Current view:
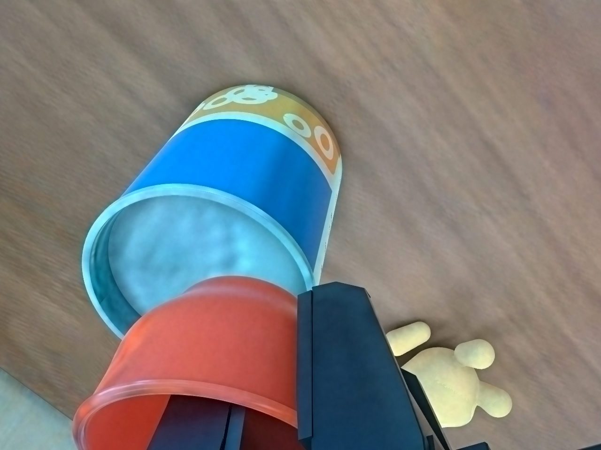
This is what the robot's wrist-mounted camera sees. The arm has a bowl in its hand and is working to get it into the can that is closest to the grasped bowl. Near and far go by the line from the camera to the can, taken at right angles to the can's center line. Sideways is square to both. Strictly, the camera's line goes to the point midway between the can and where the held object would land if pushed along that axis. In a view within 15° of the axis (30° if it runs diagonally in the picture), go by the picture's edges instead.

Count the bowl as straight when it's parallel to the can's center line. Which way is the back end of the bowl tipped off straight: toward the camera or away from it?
The back end is tipped away from the camera.
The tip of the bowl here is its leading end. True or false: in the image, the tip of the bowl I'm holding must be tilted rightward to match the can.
True
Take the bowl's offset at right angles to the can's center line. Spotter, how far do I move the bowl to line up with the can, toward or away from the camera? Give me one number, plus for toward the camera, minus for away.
-24.1 mm
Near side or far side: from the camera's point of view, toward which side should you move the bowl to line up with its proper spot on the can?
Far side
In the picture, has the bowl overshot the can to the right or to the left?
It has overshot to the right.
